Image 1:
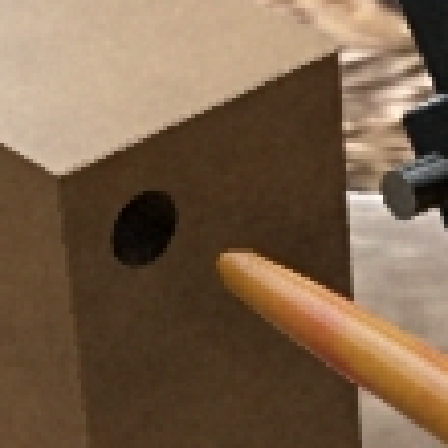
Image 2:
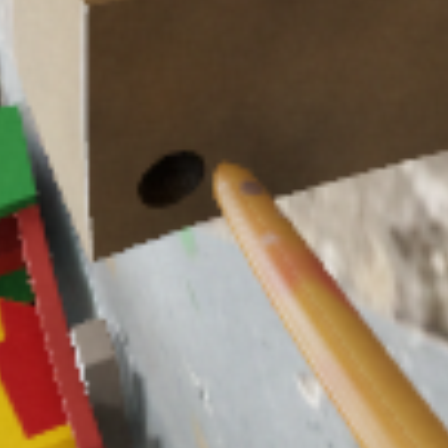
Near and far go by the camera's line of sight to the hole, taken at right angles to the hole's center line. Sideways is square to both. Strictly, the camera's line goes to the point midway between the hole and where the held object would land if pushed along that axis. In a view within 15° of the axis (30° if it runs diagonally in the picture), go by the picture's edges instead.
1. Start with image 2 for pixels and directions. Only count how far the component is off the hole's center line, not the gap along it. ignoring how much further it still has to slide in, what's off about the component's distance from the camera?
it's too close

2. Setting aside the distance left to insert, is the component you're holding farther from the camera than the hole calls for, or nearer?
Nearer

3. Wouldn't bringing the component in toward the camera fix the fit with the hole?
No

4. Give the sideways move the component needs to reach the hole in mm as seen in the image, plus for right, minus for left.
-5.6 mm

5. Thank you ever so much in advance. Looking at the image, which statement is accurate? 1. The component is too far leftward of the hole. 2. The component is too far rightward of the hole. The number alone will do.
2

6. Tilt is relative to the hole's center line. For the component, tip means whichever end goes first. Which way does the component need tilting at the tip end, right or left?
Right
